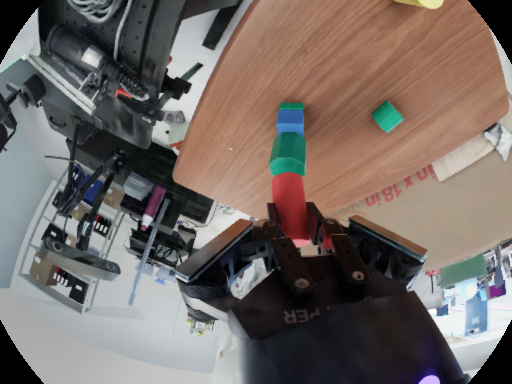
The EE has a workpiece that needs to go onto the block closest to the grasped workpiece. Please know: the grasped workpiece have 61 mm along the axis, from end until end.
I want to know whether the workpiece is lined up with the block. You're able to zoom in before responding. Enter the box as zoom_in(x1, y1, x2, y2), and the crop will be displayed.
zoom_in(210, 120, 350, 260)
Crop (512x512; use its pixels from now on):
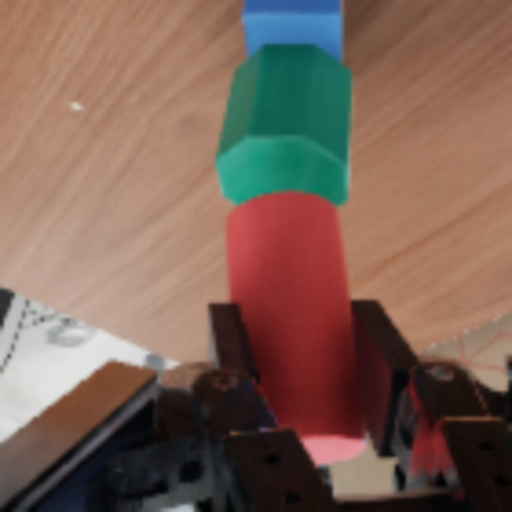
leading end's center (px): (282, 222)
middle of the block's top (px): (282, 183)
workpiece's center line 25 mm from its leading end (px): (290, 310)
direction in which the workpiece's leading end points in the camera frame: [0.00, -0.88, 0.47]
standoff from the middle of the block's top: 20 mm
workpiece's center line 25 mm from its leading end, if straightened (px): (272, 304)
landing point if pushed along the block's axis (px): (288, 165)
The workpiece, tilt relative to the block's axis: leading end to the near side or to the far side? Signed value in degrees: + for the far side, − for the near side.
-6
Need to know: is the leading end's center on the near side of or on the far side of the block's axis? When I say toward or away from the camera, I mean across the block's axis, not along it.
near side
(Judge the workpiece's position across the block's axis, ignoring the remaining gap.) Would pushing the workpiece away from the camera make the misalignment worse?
No
